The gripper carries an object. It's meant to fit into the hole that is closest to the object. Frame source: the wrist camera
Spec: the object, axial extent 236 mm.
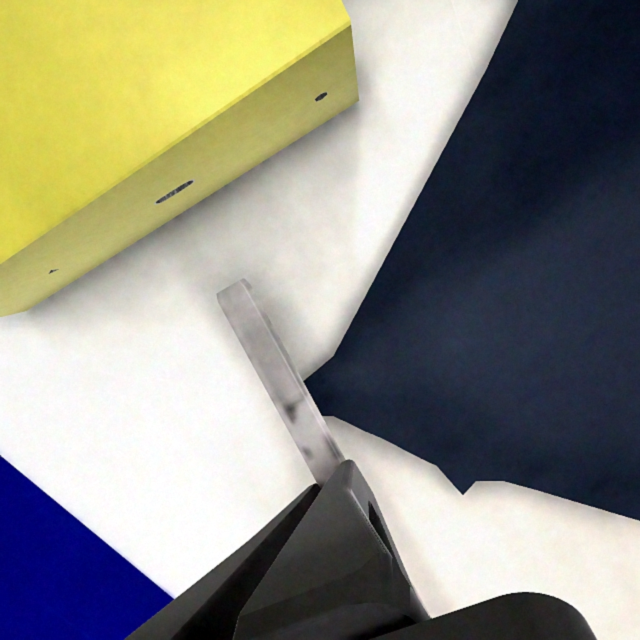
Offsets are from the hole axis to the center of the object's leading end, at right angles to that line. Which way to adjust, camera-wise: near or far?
Far.

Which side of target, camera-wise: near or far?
Near.

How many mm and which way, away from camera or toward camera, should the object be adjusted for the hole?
3.1 mm away from the camera.

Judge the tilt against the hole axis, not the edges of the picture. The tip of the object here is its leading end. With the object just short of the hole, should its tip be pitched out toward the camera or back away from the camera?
Out toward the camera

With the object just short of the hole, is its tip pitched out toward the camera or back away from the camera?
Back away from the camera
